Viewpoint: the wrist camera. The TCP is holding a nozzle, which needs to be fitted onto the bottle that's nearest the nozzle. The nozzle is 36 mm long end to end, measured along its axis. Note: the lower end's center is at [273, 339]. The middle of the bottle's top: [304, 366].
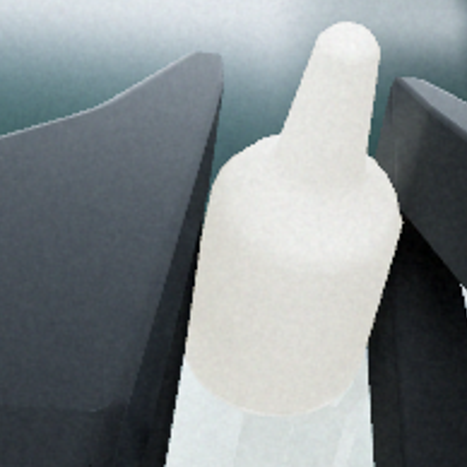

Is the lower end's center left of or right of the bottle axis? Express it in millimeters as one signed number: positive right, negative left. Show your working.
Lower end at [273, 339], bottle at [304, 366]
Gap along the axis ≈ 3.2 mm
Pushed straight on, it lands at [269, 359]
Its miss has a component of 35.4 px left
Scale that way ≈ 10.45 px/mm
Offset = 35.4 / 10.45 = 3.4 mm
So: -3.4
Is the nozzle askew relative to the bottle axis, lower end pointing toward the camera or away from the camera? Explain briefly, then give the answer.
If it were straight, the nozzle would be seen about 37° from end-on
It's seen about 39° from end-on
Its rear end leans 39 - 37 = 2° away from the camera, so its lower end points toward the camera
So: Toward
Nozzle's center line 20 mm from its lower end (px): [305, 186]
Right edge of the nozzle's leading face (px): [362, 358]
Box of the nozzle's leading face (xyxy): [181, 269, 362, 417]
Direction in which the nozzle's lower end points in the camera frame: [-0.19, 0.78, 0.59]
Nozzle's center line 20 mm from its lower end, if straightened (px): [304, 190]
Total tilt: 2°
